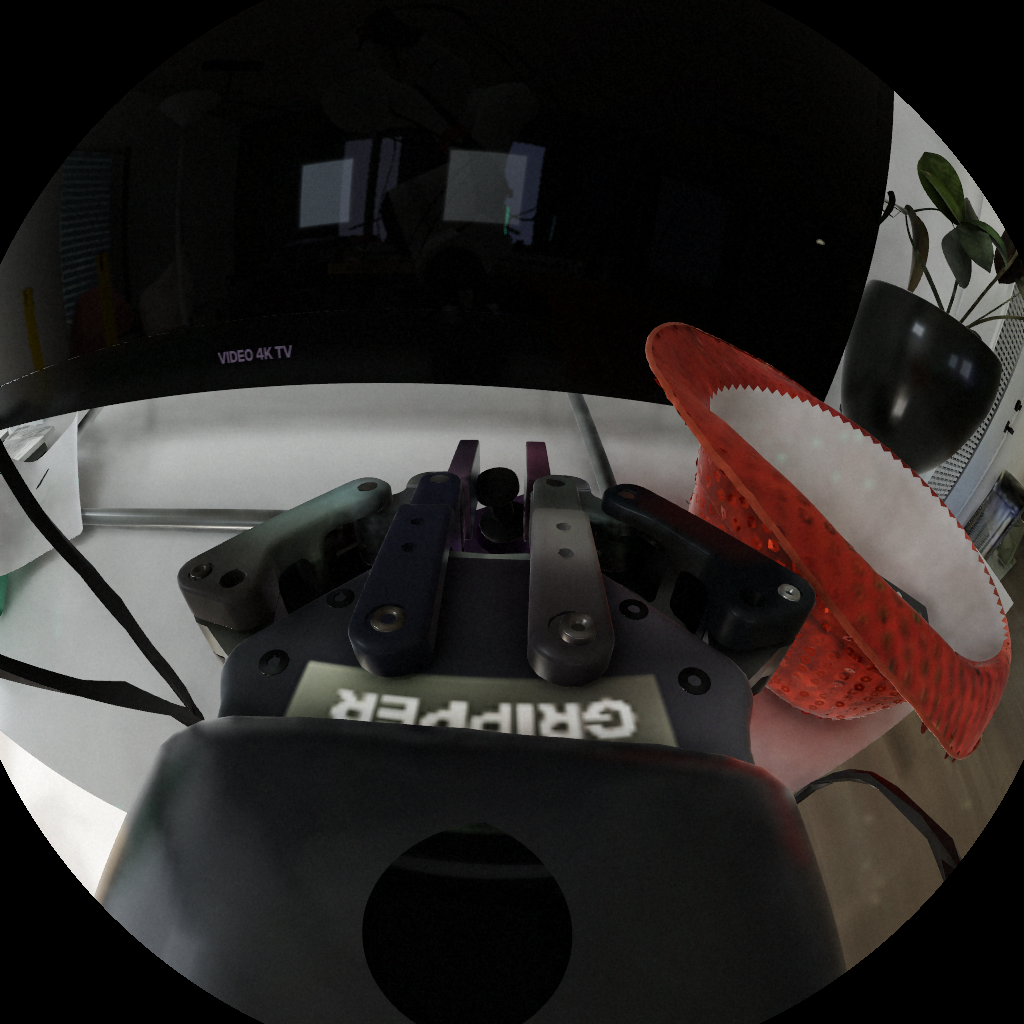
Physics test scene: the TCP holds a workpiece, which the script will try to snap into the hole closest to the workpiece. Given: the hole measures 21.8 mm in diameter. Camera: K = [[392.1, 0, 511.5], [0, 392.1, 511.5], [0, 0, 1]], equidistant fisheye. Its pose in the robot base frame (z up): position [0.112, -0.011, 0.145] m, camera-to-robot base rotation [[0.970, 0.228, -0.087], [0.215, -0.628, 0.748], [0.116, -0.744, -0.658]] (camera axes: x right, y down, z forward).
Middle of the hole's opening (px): (503, 535)
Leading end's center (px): (506, 523)
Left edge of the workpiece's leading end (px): (480, 524)
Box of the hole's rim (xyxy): [476, 516, 531, 556]
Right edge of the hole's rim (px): (532, 539)
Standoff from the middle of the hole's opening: 4.5 mm
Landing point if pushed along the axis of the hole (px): (504, 532)
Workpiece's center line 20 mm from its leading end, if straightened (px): (512, 482)
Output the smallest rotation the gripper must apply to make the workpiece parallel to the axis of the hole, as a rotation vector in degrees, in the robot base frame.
[-7, 15, 0]
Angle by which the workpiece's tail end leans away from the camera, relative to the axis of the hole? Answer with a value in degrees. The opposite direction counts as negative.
-6
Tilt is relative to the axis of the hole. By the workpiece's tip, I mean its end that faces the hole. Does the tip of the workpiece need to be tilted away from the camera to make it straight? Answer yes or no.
no
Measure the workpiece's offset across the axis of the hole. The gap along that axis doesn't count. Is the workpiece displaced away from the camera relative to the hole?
Yes
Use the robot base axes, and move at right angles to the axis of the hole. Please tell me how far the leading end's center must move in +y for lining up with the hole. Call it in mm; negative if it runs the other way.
-1.7
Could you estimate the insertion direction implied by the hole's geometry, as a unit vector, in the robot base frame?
[0.00, 0.00, -1.00]
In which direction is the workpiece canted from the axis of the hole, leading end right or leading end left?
Right
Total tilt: 17 deg
